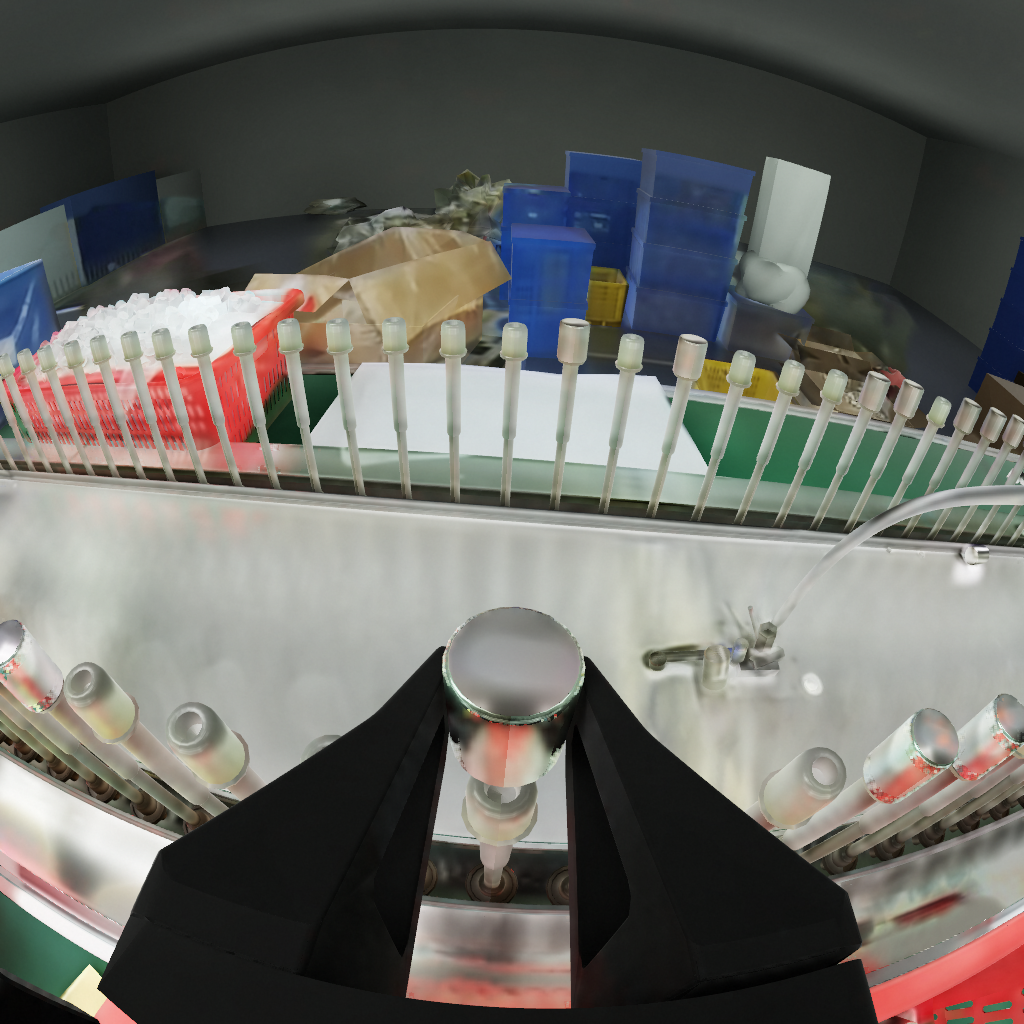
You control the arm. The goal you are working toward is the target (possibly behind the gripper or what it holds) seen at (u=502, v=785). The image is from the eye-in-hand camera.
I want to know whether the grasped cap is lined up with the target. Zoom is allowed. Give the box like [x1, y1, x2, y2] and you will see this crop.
[350, 660, 600, 910]
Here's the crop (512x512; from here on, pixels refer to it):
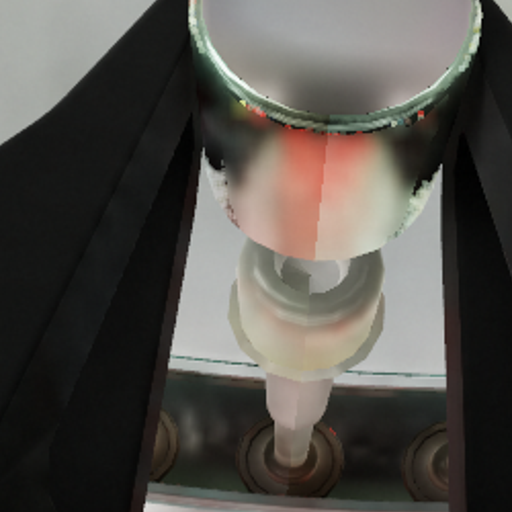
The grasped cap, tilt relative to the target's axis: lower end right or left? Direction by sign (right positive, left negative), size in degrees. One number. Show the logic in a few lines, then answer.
Lower end at (321, 154)
30 mm back along its center line: (335, 10)
If it were straight, that would be at (336, 19)
The difference has a component of 2.3 px left
At about 11.48 px/mm, that's 2.3 / 11.48 = 0.2 mm
Its tail end leans asin(0.2 / 30) = 0° that way
Final answer: 0
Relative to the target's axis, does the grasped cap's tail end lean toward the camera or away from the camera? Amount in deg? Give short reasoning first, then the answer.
Lower end at (321, 154)
30 mm back along its center line: (335, 10)
If it were straight, that would be at (336, 19)
The difference has a component of 8.5 px away from the camera
At about 9.68 px/mm, that's 8.5 / 9.68 = 0.9 mm
Its tail end leans asin(0.9 / 30) = 2° that way, so its lower end points toward the camera
Final answer: away, 2 deg
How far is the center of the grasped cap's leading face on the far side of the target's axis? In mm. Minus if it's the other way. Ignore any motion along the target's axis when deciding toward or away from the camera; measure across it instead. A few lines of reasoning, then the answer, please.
Lower end at (321, 154), target at (312, 257)
Gap along the axis ≈ 31.5 mm
Pushed straight on, it lands at (311, 243)
Its miss has a component of 14.6 px away from the camera
Scale that way ≈ 6.74 px/mm
Offset = 14.6 / 6.74 = 2.2 mm
Final answer: 2.2
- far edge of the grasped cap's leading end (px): (333, 58)
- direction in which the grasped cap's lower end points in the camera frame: [-0.05, 0.76, 0.64]
